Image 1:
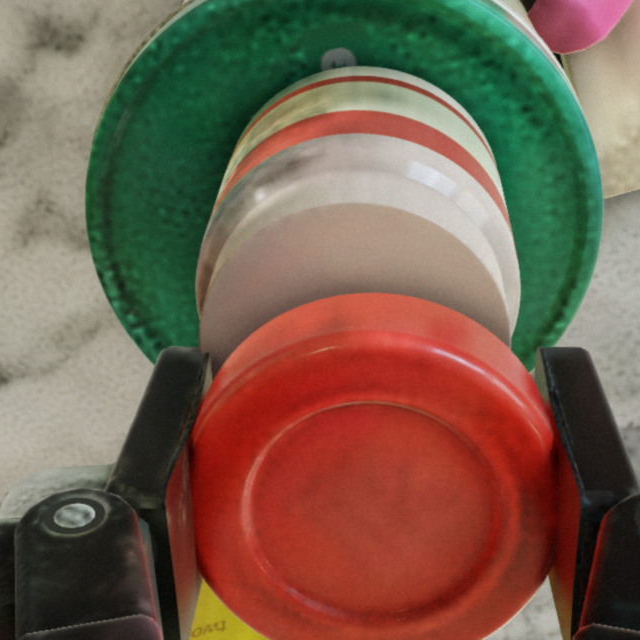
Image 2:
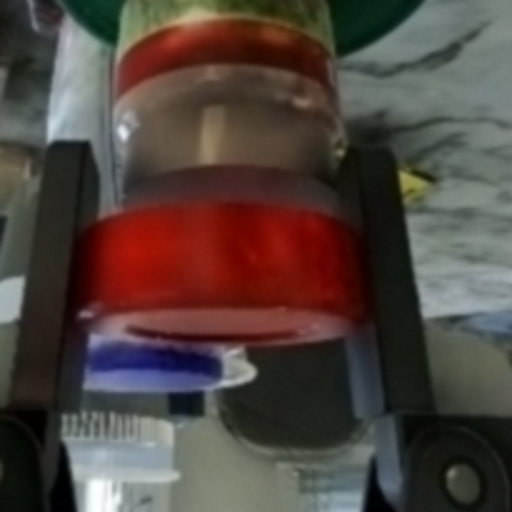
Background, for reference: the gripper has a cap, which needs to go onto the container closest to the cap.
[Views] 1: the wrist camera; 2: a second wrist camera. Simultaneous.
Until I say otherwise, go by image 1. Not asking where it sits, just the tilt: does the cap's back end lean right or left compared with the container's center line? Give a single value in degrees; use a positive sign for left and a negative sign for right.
1
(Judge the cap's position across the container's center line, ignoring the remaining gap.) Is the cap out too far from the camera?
Yes
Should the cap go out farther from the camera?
No
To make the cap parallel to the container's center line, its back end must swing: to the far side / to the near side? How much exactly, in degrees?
Far side, 4 degrees
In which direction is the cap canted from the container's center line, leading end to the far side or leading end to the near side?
Far side
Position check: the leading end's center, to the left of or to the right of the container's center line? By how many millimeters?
Right, 2.8 mm
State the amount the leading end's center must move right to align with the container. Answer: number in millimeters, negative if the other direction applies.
-2.8
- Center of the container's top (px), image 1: (354, 347)
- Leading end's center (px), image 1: (372, 455)
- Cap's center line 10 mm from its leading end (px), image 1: (371, 499)
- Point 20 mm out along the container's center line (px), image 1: (349, 432)
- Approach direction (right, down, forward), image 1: [0.06, -0.41, 0.91]
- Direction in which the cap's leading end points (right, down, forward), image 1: [0.07, -0.35, 0.93]
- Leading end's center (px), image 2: (218, 240)
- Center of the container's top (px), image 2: (228, 208)
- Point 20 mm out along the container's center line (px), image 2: (231, 327)
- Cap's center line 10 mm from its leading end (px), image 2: (219, 307)
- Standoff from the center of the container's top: 9.0 mm
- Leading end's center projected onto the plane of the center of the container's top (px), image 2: (217, 187)
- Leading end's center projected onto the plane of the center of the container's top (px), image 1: (373, 416)
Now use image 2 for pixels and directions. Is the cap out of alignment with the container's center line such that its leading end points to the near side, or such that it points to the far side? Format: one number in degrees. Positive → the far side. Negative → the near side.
-4
